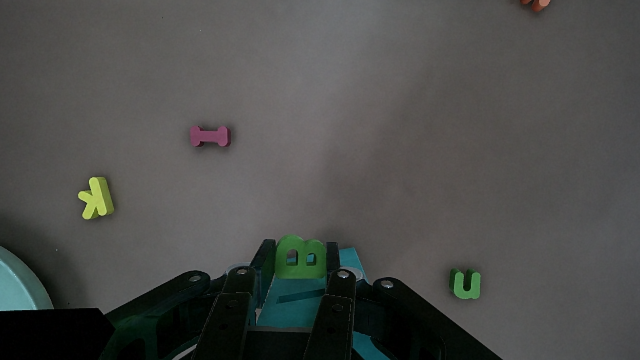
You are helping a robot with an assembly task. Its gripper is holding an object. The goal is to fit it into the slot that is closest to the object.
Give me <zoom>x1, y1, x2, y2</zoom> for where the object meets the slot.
<zoom>250, 210, 350, 310</zoom>
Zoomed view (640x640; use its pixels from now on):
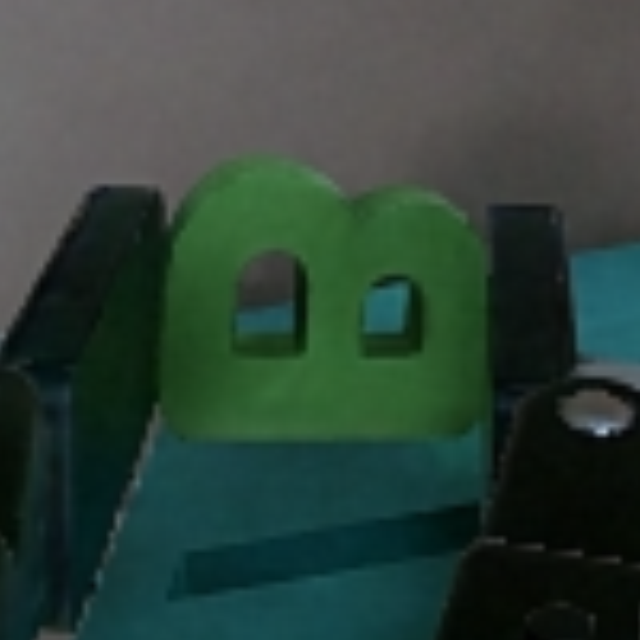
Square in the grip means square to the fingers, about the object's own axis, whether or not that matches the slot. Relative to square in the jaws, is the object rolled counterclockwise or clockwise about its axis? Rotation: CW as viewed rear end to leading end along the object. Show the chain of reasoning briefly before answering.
Across its leading end, its midline runs from (160, 425) to (467, 424)
Square in the fingers, that would run from (163, 413) to (471, 436)
So it's rolled about 13° counterclockwise
=> Counterclockwise
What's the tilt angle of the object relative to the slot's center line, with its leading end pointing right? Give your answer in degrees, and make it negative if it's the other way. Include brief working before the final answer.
Leading end at (317, 425)
20 mm back along its center line: (333, 215)
If it were straight, that would be at (279, 223)
The difference has a component of 54.2 px right
At about 10.52 px/mm, that's 54.2 / 10.52 = 5.2 mm
Its rear end leans asin(5.2 / 20) = 15° that way, so its leading end points left
=> -15
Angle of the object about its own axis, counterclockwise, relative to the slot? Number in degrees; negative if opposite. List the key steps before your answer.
Across its leading end, its midline runs from (160, 425) to (467, 424)
Matched to the slot, that would run from (163, 413) to (471, 436)
So it's rolled about 13° counterclockwise
=> 13
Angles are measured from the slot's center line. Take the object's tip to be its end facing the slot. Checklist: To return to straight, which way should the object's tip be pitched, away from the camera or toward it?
The tip should be pitched 3° away from the camera.
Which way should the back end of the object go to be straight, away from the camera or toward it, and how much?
Toward the camera, 3 degrees.
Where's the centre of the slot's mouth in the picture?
(335, 549)
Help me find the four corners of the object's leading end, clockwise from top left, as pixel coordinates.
(158, 410), (458, 409), (477, 439), (163, 441)
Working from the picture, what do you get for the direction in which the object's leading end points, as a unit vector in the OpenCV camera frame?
[-0.07, 1.00, -0.03]
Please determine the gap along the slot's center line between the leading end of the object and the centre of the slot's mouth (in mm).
13.2 mm
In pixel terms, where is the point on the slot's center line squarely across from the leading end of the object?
(310, 419)
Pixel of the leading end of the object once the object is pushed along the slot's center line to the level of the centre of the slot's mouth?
(342, 556)
